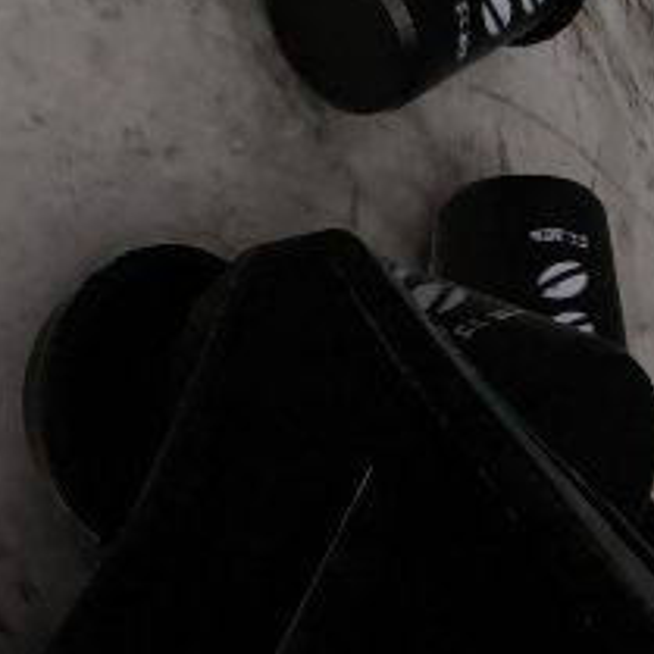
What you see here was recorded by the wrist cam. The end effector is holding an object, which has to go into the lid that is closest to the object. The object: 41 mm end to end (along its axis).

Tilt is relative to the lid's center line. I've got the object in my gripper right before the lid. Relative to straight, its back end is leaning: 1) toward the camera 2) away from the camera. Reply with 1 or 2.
1
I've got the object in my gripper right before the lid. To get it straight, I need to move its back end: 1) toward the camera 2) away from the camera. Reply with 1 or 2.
2
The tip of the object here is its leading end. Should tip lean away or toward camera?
toward
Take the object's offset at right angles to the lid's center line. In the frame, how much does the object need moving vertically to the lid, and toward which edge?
4.3 mm, toward the bottom edge
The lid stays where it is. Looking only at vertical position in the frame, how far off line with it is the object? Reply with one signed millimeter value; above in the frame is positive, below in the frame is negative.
+4.3 mm
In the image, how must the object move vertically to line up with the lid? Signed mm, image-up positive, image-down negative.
-4.3 mm
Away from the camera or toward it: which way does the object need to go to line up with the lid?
toward
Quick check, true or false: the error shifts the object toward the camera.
False
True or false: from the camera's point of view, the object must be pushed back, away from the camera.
False
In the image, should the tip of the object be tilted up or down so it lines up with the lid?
down
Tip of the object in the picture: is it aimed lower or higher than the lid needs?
higher
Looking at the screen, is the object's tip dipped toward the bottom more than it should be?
No
